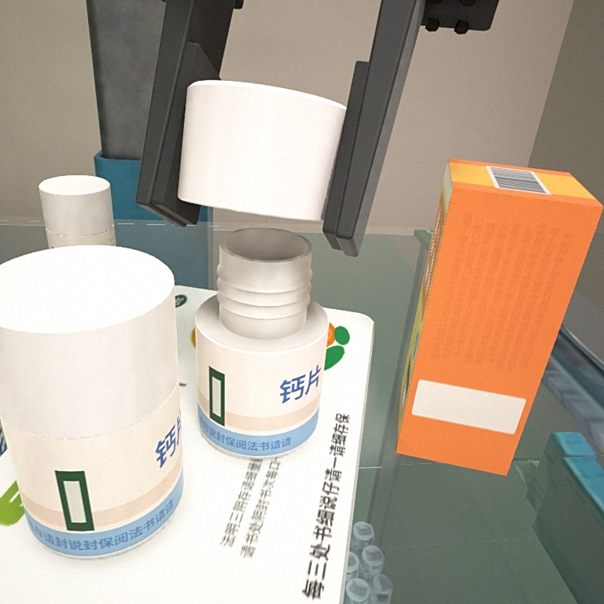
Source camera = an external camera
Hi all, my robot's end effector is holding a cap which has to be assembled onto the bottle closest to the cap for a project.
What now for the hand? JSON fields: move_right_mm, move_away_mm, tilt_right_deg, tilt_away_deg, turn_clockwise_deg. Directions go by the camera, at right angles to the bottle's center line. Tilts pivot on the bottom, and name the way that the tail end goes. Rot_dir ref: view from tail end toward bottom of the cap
{"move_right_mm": 2.6, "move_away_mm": 7.7, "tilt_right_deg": -5, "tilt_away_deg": -15, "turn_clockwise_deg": 0}
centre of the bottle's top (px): (266, 243)
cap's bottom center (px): (257, 208)
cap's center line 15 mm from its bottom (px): (265, 148)
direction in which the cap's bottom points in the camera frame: [-0.15, 0.96, 0.22]
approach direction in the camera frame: [-0.07, 0.88, 0.47]
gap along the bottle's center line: 13 mm
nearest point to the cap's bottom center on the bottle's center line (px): (268, 200)
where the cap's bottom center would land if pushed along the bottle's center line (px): (256, 253)
